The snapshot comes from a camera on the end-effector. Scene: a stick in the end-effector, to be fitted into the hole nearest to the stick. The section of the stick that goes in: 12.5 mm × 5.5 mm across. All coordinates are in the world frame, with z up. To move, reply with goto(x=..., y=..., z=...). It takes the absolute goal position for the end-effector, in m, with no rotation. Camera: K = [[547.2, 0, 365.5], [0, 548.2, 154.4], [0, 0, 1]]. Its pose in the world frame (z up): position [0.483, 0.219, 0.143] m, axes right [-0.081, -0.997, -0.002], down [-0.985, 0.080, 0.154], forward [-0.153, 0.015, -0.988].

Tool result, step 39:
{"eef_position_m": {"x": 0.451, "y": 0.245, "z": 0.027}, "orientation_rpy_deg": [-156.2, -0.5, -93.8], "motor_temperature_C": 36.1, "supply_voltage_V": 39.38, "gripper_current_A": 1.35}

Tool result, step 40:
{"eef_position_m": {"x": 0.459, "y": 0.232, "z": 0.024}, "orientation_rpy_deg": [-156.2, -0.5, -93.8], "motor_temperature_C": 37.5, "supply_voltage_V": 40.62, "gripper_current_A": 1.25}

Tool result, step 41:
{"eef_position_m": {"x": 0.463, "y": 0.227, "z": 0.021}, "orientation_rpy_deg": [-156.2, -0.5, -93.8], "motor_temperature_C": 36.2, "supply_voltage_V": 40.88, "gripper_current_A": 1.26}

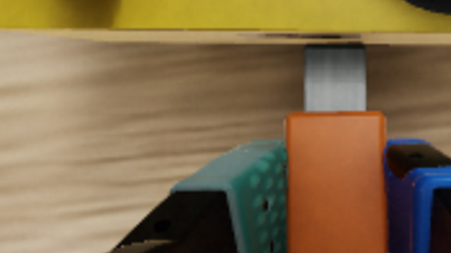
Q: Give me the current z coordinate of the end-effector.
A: 0.021 m

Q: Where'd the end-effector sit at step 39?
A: {"x": 0.451, "y": 0.245, "z": 0.027}

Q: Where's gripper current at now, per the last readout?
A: 1.26 A
